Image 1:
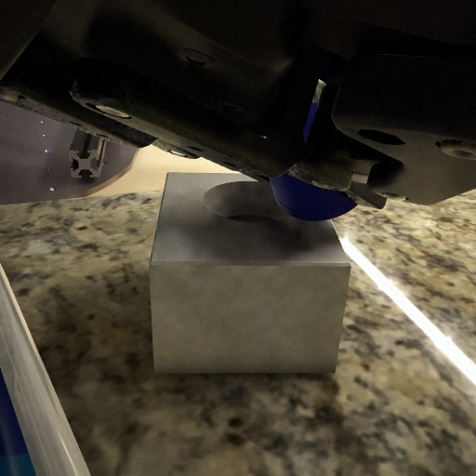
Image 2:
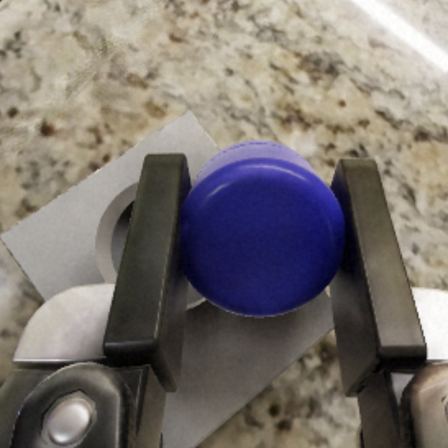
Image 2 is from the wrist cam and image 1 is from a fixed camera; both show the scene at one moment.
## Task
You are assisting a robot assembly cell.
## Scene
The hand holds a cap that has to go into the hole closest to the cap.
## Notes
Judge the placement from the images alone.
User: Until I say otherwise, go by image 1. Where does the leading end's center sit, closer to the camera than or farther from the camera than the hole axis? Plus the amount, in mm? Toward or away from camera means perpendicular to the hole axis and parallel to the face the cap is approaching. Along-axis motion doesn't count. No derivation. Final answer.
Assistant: 3.3 mm closer

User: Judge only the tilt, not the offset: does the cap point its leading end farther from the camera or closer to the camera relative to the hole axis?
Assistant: Farther

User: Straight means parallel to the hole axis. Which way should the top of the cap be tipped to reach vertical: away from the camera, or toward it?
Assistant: away

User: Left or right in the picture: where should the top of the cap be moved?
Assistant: Right

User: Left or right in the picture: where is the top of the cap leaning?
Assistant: Left
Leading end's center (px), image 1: [321, 185]
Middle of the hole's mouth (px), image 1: [252, 200]
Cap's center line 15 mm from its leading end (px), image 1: [313, 149]
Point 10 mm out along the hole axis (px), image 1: [253, 171]
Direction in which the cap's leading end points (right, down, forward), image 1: [0.28, 0.62, 0.73]
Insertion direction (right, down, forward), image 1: [-0.03, 0.88, 0.47]
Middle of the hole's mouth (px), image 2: [166, 242]
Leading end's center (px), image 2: [257, 206]
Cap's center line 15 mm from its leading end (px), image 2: [260, 233]
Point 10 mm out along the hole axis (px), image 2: [160, 239]
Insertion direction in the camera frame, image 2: [-0.10, 0.15, 0.98]
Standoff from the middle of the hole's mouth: 8.3 mm
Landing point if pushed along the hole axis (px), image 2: [253, 211]
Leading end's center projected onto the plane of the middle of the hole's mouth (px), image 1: [319, 209]

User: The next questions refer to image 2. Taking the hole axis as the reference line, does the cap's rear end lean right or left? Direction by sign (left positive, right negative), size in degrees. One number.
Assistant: 3

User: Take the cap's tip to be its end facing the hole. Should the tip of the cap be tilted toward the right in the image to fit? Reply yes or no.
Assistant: no
